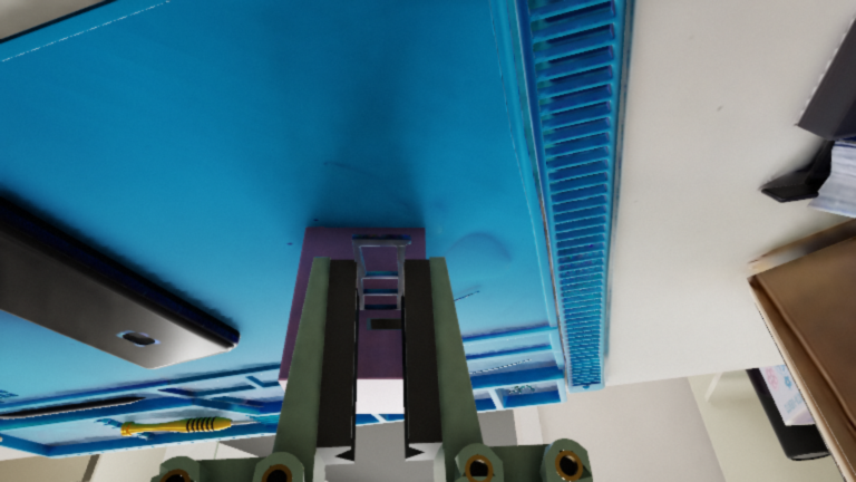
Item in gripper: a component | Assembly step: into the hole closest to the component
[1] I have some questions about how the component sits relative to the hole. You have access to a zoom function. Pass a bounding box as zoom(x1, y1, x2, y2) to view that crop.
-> zoom(270, 170, 460, 360)
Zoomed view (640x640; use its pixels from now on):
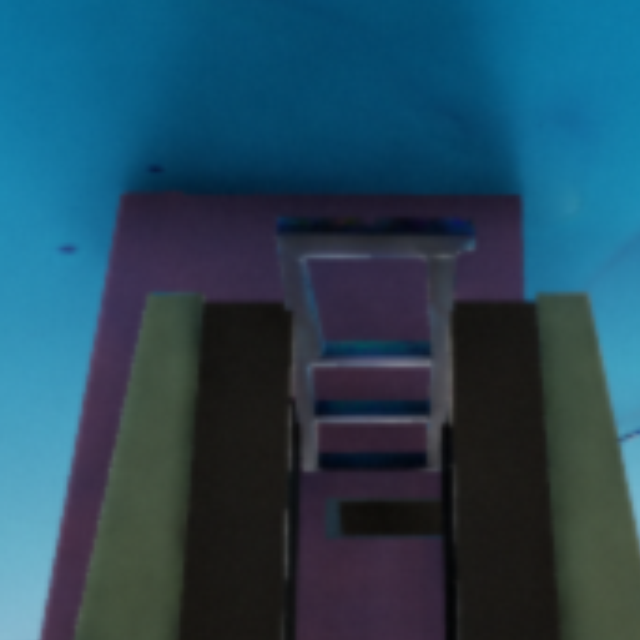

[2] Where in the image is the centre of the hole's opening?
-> (413, 517)

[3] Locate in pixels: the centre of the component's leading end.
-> (373, 464)

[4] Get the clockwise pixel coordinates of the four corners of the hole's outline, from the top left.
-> (337, 500), (489, 499), (489, 535), (335, 535)

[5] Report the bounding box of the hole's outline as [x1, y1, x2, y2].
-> [335, 499, 489, 535]

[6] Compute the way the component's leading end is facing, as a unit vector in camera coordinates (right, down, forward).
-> [-0.05, 0.62, 0.78]

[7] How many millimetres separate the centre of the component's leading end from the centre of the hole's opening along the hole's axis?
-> 22 mm

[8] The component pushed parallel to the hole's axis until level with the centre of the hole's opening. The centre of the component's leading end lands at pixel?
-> (382, 561)

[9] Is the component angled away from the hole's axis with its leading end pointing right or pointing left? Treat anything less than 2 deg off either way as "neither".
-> neither

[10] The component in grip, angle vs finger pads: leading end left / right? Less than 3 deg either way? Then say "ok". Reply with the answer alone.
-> ok

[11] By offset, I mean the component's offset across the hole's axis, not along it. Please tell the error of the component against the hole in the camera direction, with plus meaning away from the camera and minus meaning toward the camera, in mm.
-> -5 mm

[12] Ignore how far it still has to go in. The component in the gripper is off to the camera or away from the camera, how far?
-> To the camera, 5 mm.
